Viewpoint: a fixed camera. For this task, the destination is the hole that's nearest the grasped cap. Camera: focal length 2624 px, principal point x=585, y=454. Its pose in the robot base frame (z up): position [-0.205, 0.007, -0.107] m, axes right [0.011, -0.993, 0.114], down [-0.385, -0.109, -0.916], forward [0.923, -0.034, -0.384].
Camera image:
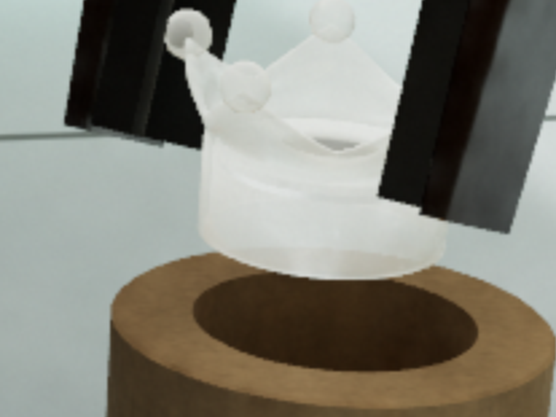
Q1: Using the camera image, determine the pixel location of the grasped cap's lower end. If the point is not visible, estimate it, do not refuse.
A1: x=322, y=237

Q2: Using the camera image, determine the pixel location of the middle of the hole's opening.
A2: x=336, y=319

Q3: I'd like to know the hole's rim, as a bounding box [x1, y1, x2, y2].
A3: [192, 270, 478, 372]

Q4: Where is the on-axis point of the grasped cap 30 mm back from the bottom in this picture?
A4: x=338, y=50

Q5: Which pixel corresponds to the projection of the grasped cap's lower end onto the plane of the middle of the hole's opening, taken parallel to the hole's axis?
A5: x=315, y=319

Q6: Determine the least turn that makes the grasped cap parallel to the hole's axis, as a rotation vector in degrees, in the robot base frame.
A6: [0, 0, 0]

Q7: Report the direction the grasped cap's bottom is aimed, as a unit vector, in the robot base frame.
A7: [0.01, 0.01, -1.00]

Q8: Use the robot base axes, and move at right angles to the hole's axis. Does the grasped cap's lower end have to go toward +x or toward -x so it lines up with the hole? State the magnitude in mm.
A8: +x, 1.4 mm

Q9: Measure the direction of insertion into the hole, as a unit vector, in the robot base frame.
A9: [0.00, 0.00, -1.00]
